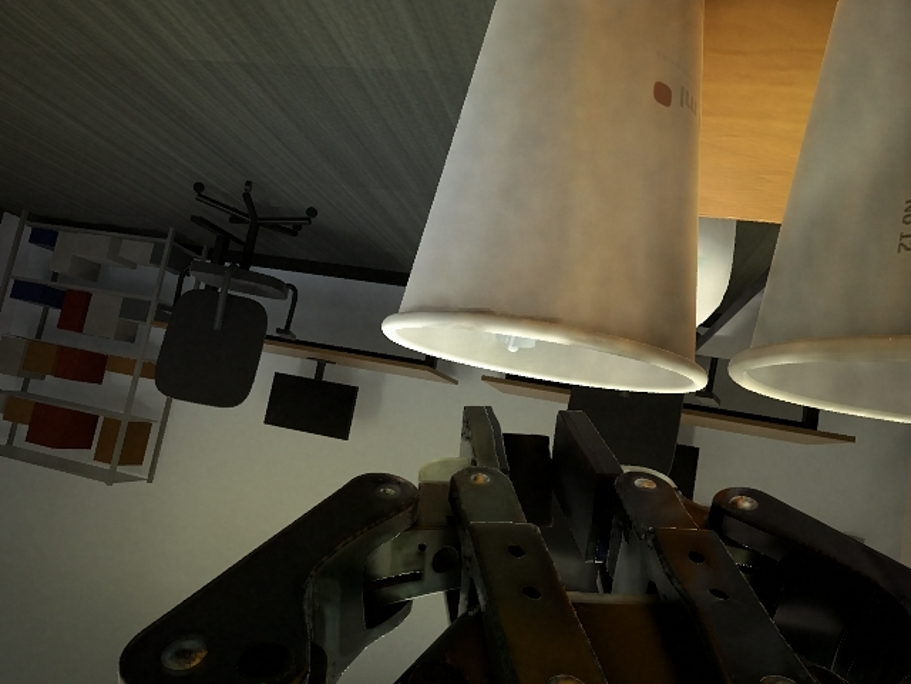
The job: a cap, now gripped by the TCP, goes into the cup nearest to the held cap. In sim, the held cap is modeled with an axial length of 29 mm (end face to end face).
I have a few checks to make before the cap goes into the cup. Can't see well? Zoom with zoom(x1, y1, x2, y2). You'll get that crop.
zoom(280, 60, 810, 590)
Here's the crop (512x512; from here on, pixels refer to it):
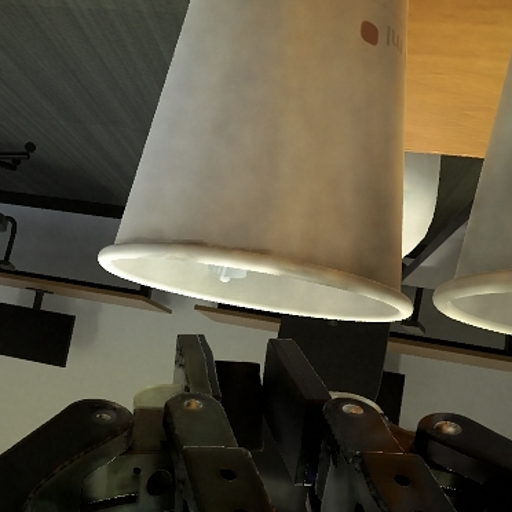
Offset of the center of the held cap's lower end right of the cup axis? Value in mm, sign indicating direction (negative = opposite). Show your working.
Leading end at (231, 361), cup at (249, 292)
Gap along the axis ≈ 20.3 mm
Pushed straight in, it lands at (243, 290)
Its miss has a component of 5.8 px left
Scale that way ≈ 3.53 px/mm
Offset = 5.8 / 3.53 = 1.6 mm
Answer: -1.6
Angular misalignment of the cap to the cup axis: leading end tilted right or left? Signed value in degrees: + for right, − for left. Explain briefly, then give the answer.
Leading end at (231, 361)
10 mm back along its center line: (230, 398)
If it were straight, that would be at (225, 397)
The difference has a component of 5.1 px right
At about 3.64 px/mm, that's 5.1 / 3.64 = 1.4 mm
Its tail end leans asin(1.4 / 10) = 8° that way, so its leading end points left
Answer: -8
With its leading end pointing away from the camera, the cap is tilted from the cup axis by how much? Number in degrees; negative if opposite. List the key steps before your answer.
If it were straight, the cap would be seen about 90° from end-on
It's seen about 89° from end-on
Its tail end leans 90 - 89 = 1° closer to the camera, so its leading end points farther from the camera
Answer: 1
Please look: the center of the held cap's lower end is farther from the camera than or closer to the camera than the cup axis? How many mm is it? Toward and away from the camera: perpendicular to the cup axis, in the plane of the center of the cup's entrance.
Can't tell exactly from this view: somewhere between 9.0 mm closer and 5.0 mm farther. A closer look or another angle would help.
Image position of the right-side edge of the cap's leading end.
(260, 362)
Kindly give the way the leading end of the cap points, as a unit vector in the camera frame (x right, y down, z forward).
[0.05, -0.99, 0.16]
